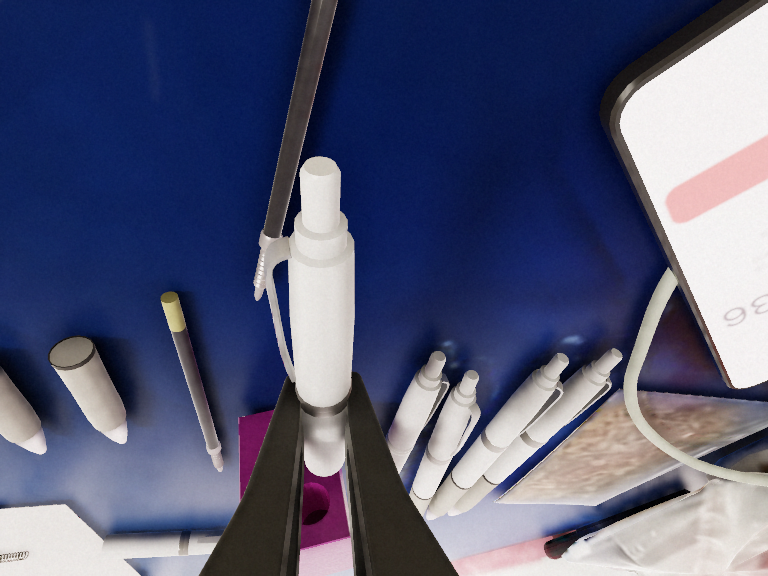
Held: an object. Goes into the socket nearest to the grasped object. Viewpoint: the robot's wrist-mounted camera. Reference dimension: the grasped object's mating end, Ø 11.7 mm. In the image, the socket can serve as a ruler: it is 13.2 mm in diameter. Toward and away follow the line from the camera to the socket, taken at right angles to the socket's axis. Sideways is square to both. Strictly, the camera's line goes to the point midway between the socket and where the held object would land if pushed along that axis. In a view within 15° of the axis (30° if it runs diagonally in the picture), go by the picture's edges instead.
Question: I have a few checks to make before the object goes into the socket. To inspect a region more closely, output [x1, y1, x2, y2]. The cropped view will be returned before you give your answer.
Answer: [200, 350, 400, 550]
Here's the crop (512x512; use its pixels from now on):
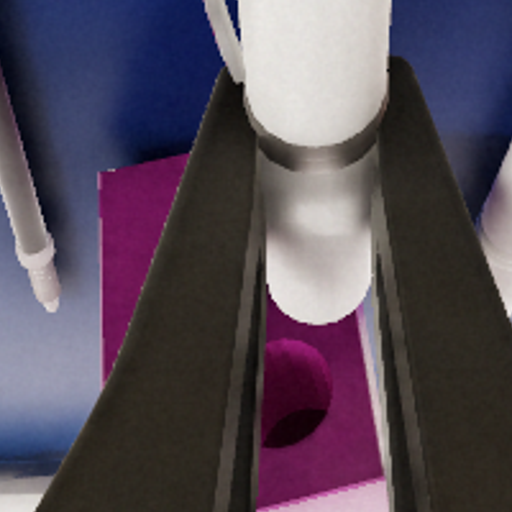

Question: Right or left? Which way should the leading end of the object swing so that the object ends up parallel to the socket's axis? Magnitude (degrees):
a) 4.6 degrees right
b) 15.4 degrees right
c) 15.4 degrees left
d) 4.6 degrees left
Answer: a

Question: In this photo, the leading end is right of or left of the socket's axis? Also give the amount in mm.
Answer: 9 mm right

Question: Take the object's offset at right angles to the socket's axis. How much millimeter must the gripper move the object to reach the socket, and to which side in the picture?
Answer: 9 mm to the left

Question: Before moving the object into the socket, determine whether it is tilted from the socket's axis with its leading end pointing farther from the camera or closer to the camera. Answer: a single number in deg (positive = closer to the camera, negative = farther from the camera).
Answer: -6.4

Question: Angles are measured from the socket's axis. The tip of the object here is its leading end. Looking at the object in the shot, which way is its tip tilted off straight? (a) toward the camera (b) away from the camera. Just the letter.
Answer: b
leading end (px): (319, 271)
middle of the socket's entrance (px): (280, 392)
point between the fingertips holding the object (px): (316, 86)
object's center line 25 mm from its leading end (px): (316, 171)
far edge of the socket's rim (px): (264, 343)
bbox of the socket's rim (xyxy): [227, 339, 332, 448]
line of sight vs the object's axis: 20.8 degrees
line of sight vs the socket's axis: 22.3 degrees
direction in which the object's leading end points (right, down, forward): [-0.08, 0.65, 0.76]
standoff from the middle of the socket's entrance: 27 mm
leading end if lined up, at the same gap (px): (243, 299)
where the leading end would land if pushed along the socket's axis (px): (346, 366)
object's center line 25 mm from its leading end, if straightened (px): (286, 153)
